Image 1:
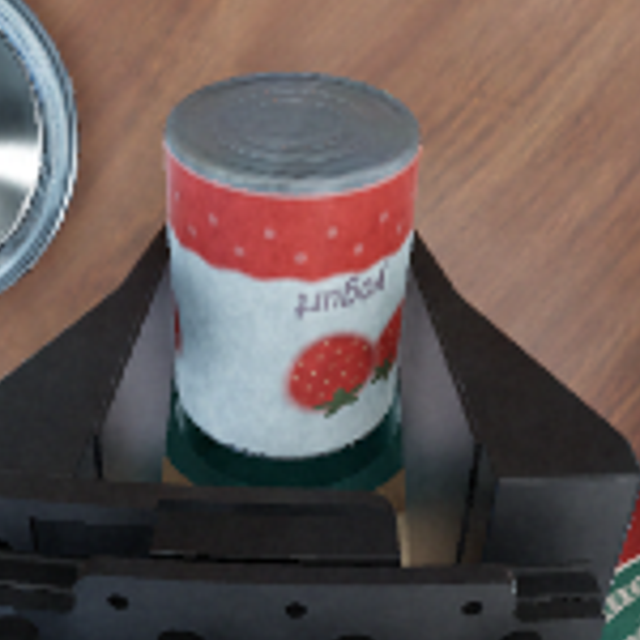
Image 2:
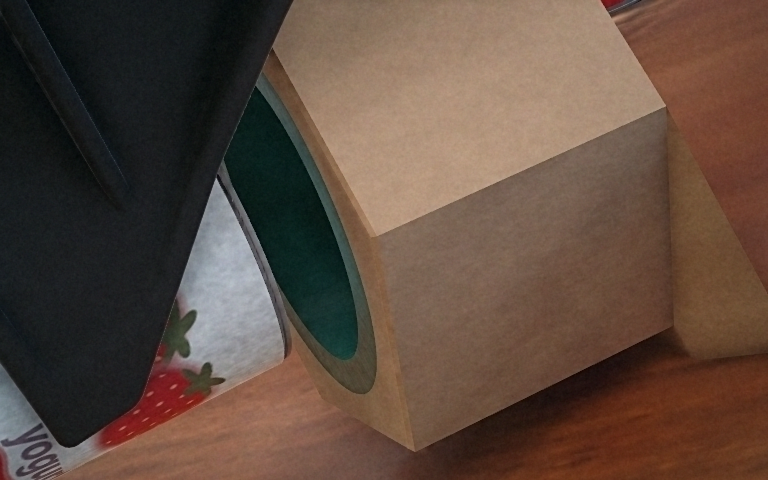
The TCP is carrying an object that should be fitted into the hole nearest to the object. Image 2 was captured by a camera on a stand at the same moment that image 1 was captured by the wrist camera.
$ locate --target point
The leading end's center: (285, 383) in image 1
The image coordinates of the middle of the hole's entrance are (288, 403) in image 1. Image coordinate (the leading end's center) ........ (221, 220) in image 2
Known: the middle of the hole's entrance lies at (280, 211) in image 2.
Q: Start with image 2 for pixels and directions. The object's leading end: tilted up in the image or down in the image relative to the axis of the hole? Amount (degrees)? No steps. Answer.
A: Up, 2.2 degrees

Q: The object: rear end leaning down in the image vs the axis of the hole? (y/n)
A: Yes

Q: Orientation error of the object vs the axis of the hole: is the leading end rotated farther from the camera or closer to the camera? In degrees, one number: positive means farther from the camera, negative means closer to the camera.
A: -2.5

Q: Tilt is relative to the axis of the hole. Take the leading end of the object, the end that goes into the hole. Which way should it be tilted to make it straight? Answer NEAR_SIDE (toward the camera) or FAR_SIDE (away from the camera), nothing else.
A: FAR_SIDE

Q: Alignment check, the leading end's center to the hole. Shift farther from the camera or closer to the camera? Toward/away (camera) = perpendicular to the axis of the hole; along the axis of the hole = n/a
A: Farther

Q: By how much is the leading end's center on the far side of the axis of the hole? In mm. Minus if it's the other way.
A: -2.1
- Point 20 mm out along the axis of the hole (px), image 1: (289, 336)
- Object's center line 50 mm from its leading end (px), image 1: (291, 176)
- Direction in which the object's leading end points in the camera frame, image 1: [-0.01, 0.89, 0.45]
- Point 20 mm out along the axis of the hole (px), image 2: (158, 265)
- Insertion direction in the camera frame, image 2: [0.88, -0.40, 0.28]
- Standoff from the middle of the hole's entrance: 9.2 mm
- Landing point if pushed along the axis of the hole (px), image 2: (277, 196)
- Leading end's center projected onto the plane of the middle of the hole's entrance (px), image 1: (285, 413)
